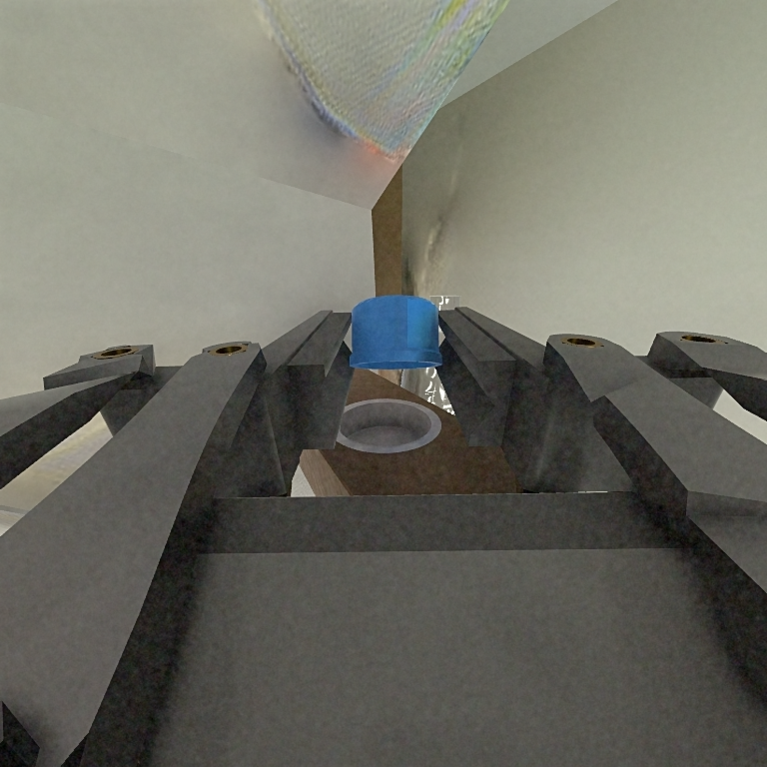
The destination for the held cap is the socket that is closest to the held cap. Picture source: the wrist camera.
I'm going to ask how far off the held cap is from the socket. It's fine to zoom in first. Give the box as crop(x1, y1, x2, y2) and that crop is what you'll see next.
crop(230, 250, 490, 510)
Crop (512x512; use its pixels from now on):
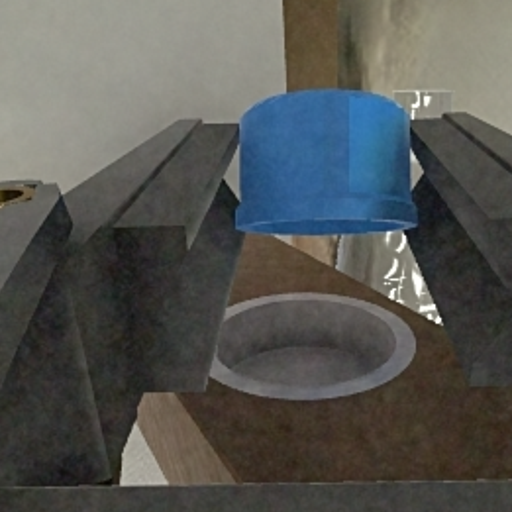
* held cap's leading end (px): (325, 228)
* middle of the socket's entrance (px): (303, 336)
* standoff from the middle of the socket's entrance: 0.0243 m
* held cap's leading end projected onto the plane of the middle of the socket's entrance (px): (324, 346)
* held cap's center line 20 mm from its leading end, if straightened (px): (326, 115)
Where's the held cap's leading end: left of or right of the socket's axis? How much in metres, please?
right, 0.0042 m
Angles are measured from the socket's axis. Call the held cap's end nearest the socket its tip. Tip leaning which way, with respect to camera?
Toward the camera.
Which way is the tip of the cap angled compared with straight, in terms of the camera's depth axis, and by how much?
Toward the camera, 22°
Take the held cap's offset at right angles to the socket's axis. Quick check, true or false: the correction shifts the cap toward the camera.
False
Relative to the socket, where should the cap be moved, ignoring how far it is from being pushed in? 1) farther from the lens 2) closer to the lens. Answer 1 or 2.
1
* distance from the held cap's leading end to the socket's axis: 0.0059 m
